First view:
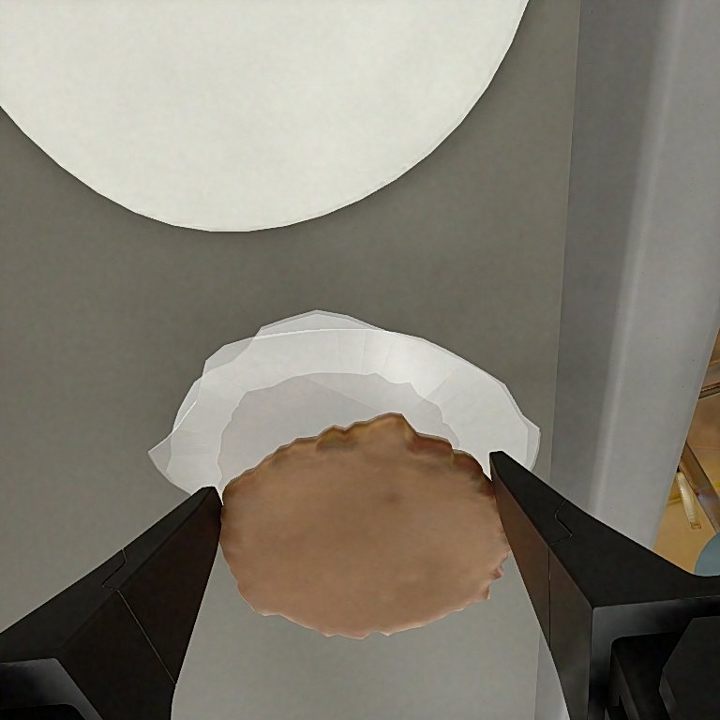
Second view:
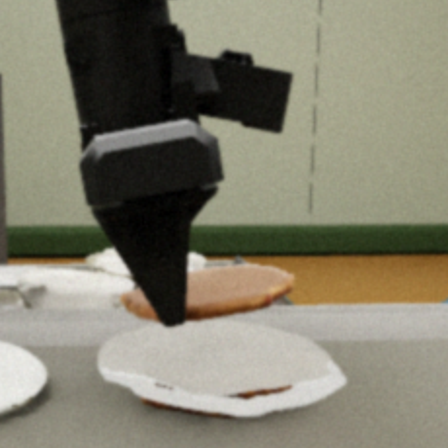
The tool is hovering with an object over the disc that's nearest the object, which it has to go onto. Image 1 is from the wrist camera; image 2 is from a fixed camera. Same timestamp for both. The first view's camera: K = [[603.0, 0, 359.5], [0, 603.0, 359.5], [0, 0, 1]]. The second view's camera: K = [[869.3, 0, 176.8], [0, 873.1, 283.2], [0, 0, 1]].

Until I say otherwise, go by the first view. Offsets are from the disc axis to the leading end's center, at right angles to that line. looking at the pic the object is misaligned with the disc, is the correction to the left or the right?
to the left

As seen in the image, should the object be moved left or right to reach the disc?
Left

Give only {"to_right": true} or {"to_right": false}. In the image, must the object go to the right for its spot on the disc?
{"to_right": false}

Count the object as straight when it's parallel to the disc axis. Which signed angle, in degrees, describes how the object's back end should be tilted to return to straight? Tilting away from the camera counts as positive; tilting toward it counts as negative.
+10°

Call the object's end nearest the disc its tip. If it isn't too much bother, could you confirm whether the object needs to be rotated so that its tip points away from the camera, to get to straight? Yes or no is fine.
No

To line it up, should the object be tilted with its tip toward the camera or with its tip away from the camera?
Tilt it 10° with its tip toward the camera.

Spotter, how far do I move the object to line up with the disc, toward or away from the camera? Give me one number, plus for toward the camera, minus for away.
-5.3 mm

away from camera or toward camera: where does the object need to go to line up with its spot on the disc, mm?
away from camera, 5.3 mm
